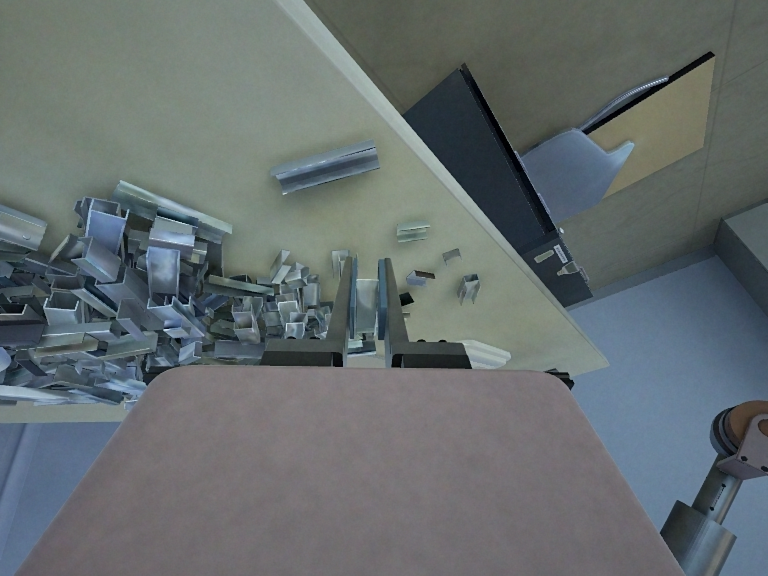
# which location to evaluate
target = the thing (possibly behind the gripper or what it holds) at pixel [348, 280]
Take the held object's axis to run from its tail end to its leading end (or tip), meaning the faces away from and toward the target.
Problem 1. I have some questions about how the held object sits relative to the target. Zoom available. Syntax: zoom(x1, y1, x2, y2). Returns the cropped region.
zoom(240, 150, 430, 340)
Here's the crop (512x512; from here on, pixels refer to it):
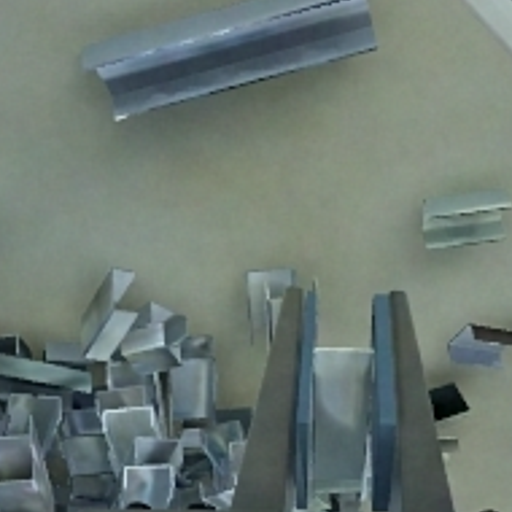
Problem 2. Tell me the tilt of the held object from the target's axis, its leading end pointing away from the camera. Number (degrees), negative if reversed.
7.9
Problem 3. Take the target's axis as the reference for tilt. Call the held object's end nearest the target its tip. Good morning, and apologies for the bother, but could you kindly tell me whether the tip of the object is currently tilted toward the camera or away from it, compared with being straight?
Away
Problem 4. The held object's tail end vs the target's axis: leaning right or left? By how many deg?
Left, 9.3°
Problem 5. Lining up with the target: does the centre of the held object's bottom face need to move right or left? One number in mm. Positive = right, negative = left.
-9
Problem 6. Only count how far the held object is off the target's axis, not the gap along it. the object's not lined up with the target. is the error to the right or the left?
to the right
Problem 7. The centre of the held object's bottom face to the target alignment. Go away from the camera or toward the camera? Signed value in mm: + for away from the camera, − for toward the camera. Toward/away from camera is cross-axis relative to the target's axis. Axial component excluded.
26
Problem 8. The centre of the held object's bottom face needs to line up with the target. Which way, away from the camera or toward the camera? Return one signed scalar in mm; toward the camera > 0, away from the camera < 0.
-26
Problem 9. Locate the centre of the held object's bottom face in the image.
x=341, y=419
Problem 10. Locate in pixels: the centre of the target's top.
x=293, y=351
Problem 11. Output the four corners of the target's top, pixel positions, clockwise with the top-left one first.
x=266, y=301, x=320, y=296, x=315, y=392, x=271, y=397
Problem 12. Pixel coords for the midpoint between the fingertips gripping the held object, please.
x=344, y=334
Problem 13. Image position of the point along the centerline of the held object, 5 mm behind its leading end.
x=340, y=438
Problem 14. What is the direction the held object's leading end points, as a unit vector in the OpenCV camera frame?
[-0.01, -0.80, 0.60]
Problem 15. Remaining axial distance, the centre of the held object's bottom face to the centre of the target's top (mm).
34 mm
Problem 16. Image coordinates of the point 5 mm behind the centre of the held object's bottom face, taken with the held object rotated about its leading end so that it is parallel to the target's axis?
x=344, y=440
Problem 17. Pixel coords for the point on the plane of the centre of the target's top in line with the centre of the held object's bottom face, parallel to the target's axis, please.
x=319, y=291
